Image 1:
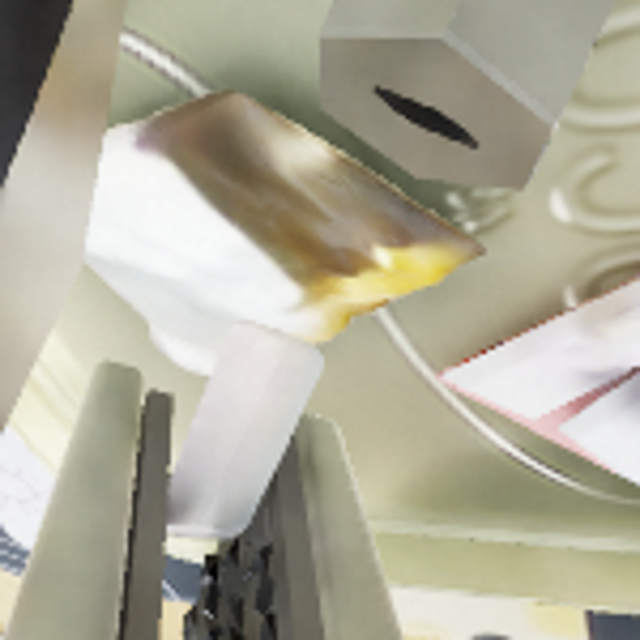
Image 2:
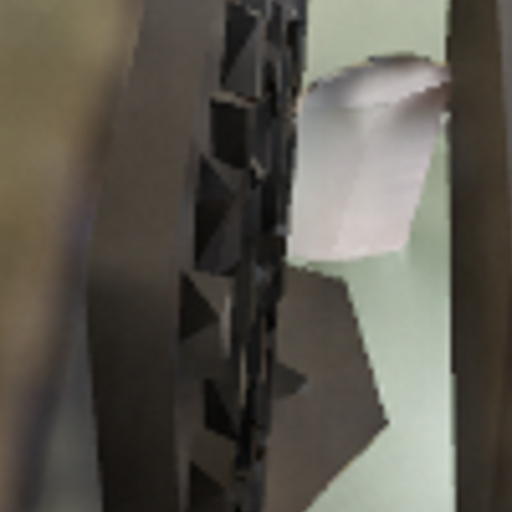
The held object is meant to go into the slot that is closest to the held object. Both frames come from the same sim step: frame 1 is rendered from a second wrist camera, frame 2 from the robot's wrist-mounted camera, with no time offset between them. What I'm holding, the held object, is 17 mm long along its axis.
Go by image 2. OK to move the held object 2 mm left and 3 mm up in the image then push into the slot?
No. That move goes the wrong way. Tilt the held object's rear end 3° right and 13° down in the image, pivoting on its leading end. Move the held object 2 mm left and 3 mm down in the image. Then push it straight in.
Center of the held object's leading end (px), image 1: [284, 331]
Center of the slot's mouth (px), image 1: [426, 118]
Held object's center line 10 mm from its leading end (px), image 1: [226, 460]
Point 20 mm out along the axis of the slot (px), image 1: [299, 383]
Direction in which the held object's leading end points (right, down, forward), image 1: [0.41, -0.89, -0.20]
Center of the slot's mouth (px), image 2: [241, 381]
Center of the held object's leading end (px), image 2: [331, 251]
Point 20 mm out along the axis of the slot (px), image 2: [305, 297]
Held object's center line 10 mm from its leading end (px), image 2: [361, 147]
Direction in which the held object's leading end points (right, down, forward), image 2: [-0.18, 0.63, 0.76]
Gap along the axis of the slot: 17 mm
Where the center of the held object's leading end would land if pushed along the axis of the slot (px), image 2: [276, 327]
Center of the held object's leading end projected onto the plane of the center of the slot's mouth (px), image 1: [384, 122]
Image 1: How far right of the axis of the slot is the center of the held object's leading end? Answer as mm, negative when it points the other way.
-2
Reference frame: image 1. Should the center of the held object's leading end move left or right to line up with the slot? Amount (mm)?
Right, 2 mm
